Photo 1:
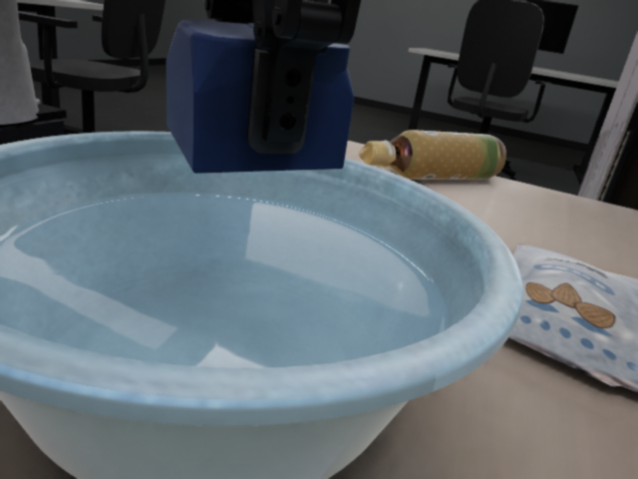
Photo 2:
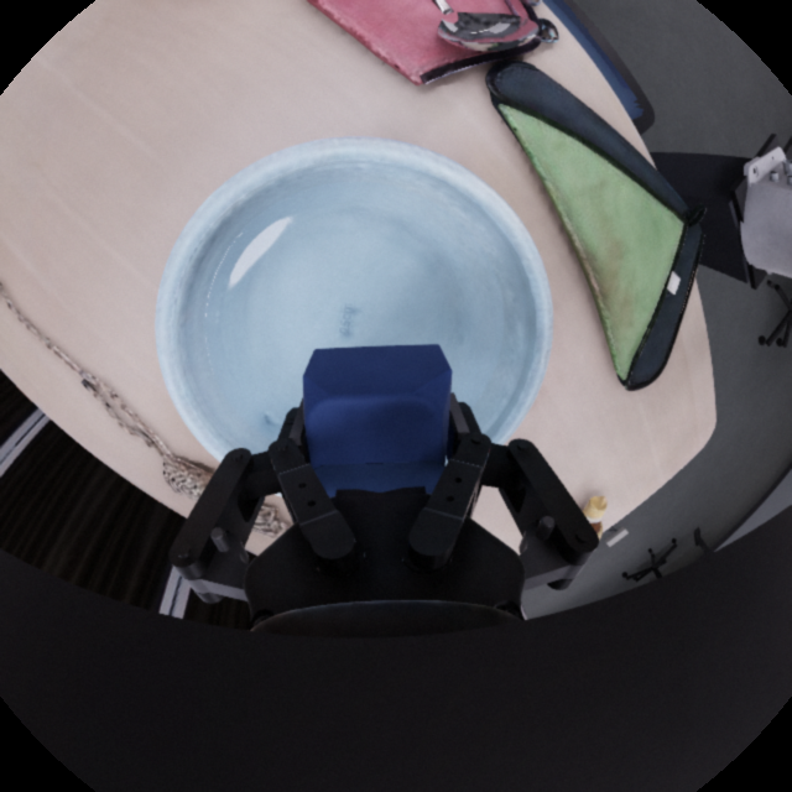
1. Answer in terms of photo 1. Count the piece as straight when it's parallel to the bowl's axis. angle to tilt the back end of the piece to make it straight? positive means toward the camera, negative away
-4°
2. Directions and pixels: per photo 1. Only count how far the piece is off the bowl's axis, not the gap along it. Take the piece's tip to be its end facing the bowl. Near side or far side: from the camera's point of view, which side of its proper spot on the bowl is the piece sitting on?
Far side
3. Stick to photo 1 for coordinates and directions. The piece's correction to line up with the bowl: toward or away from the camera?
Toward
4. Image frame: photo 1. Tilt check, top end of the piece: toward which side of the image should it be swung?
Right
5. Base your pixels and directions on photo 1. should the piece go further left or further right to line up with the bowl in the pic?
further left
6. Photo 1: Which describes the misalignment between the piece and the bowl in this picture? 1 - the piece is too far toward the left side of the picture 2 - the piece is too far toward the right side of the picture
2
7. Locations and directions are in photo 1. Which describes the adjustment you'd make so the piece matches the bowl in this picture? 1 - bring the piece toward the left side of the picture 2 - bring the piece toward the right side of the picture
1
